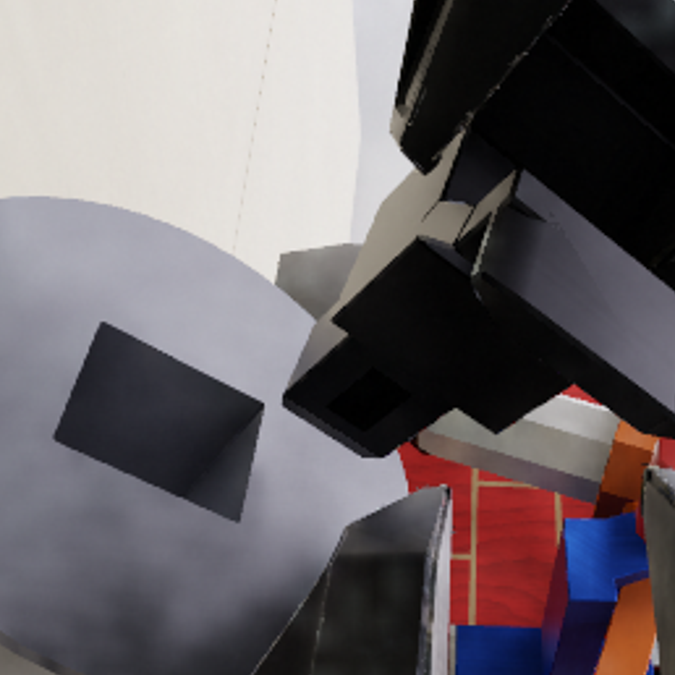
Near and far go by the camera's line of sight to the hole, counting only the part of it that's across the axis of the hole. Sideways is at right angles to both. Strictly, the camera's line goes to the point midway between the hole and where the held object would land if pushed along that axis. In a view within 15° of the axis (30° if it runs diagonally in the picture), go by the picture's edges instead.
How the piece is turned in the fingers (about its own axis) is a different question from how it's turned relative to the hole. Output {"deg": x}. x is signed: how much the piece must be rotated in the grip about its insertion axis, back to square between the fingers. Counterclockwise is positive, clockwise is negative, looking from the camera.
{"deg": 6.8}

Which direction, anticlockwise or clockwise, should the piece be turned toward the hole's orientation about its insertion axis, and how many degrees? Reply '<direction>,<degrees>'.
anticlockwise,6.2

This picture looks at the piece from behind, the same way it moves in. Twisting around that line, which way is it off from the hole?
Clockwise.

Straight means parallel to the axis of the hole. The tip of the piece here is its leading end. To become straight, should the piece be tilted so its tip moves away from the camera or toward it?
It should be tilted so its tip moves toward the camera.

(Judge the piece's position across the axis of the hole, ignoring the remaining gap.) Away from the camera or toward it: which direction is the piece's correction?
Toward the camera.

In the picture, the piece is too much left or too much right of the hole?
Too much right

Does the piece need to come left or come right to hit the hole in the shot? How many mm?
Left, 11.5 mm
